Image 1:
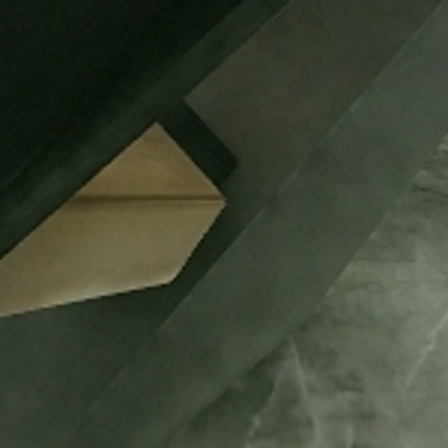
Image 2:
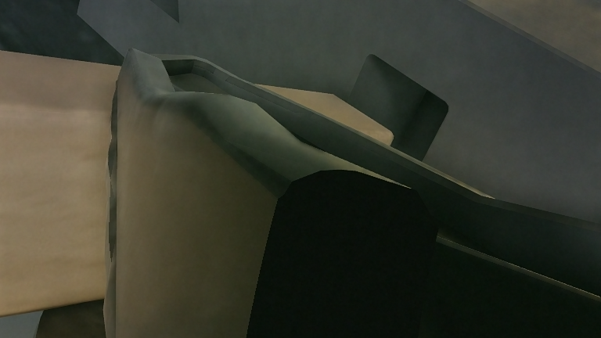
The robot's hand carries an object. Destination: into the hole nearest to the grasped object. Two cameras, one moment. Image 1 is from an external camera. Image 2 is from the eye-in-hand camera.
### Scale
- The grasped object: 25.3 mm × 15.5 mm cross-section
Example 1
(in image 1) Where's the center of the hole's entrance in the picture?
(154, 144)
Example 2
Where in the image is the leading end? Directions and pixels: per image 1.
(154, 184)
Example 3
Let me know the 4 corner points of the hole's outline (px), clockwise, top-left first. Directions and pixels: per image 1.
(140, 52), (240, 162), (170, 246), (83, 129)
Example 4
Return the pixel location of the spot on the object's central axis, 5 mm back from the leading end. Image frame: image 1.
(129, 183)
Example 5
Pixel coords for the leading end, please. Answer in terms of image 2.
(335, 177)
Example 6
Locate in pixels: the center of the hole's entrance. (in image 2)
(374, 148)
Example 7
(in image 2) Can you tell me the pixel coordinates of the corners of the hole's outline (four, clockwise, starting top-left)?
(369, 51), (451, 105), (379, 243), (310, 184)
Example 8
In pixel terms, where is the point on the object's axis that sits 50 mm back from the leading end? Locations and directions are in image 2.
(65, 182)
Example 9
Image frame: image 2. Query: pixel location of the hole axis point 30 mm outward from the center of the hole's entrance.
(246, 170)
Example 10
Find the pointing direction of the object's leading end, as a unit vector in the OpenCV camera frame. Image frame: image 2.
[0.67, 0.00, 0.74]
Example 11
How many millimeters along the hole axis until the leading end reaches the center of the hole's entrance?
4.1 mm
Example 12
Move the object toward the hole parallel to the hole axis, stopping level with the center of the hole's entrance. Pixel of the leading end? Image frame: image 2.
(349, 174)
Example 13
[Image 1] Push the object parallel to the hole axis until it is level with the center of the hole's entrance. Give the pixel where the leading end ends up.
(170, 184)
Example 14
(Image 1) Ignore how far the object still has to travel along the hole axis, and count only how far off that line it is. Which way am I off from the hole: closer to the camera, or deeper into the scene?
Closer to the camera.
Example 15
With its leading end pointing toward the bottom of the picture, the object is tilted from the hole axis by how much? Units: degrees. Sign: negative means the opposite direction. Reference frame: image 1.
1
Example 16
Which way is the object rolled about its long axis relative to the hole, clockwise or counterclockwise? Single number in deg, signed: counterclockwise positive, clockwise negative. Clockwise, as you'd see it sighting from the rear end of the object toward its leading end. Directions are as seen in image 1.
4
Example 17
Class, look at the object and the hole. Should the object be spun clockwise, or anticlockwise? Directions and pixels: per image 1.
clockwise
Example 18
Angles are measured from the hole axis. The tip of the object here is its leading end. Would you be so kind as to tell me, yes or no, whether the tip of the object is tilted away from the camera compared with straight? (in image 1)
No
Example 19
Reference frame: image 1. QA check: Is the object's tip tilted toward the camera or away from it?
The tip is tilted 7° toward the camera.
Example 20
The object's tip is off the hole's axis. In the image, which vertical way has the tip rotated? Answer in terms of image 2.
Down
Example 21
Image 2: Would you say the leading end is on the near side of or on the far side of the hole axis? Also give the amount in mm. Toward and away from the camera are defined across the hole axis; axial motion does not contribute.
Far side, 6.4 mm
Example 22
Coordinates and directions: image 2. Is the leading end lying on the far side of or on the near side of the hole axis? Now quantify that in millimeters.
Far side, 6.4 mm
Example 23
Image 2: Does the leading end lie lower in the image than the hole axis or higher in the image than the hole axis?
Lower
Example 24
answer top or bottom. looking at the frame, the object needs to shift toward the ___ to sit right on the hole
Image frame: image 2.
top
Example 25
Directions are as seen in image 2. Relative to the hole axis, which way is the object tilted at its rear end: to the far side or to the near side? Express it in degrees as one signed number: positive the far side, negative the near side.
-2
